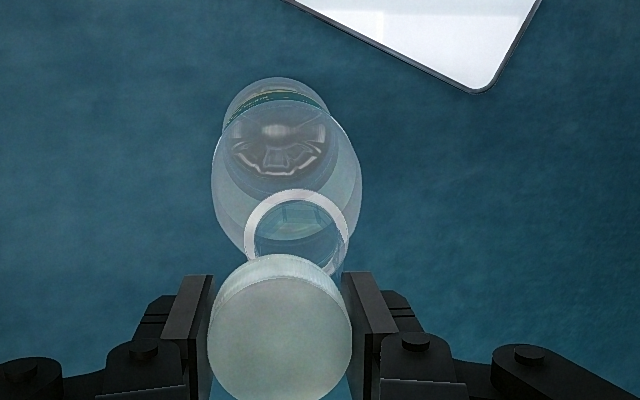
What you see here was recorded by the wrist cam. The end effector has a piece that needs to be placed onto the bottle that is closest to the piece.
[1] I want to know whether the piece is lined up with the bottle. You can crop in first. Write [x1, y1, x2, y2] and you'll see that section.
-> [130, 110, 420, 400]
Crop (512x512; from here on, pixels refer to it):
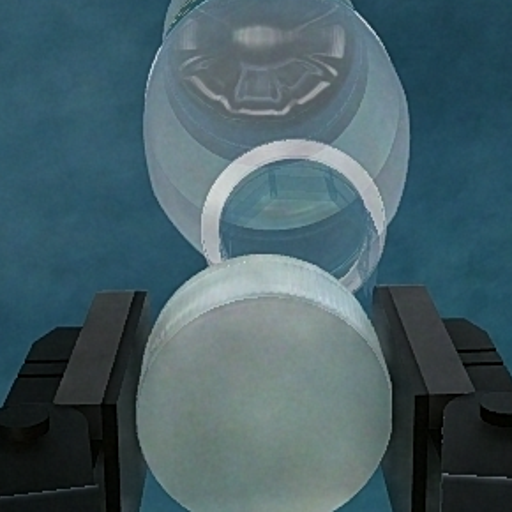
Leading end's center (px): (262, 362)
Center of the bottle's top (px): (299, 266)
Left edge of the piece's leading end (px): (147, 376)
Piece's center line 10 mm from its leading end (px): (264, 394)
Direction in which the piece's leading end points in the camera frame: [-0.09, -0.23, 0.97]
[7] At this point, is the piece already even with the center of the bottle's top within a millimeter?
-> No
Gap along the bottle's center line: 24.0 mm
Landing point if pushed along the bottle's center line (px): (258, 294)
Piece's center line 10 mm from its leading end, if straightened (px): (264, 397)
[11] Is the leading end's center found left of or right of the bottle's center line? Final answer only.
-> Left
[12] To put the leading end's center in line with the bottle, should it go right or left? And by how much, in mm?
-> Right, 6.8 mm
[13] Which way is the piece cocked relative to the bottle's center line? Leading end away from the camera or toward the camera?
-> Away
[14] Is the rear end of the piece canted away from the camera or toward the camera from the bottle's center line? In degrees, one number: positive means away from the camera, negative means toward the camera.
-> -2
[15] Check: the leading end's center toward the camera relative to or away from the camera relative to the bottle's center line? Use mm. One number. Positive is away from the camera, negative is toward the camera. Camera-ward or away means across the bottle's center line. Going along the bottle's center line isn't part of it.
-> 3.9
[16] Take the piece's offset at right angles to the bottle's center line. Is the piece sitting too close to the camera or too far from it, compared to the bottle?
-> Too far
